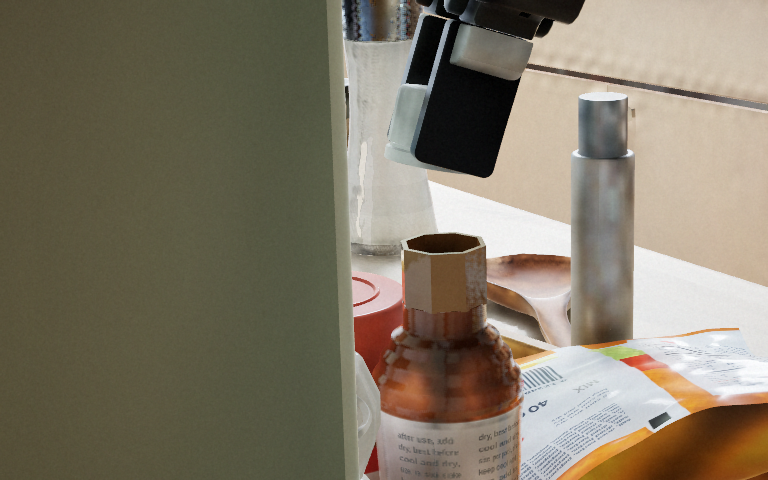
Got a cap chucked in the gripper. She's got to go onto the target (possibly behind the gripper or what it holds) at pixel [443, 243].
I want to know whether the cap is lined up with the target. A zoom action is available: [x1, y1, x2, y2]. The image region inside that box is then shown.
[360, 130, 520, 290]
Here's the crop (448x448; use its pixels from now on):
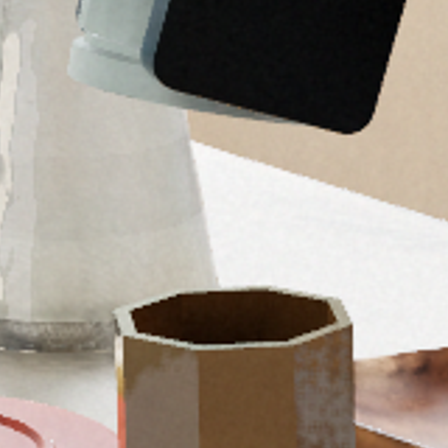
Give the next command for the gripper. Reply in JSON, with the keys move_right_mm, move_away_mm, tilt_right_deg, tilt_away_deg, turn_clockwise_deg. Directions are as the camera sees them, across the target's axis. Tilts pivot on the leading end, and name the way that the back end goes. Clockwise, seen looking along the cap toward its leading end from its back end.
{"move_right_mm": 1.0, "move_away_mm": 1.8, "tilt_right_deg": -10, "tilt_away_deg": -7, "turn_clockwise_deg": 0}
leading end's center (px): [218, 99]
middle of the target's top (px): [233, 316]
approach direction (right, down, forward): [0.03, 0.96, 0.26]
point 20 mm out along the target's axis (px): [229, 117]
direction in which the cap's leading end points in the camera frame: [-0.16, 0.98, 0.15]
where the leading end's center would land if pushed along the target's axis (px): [223, 321]
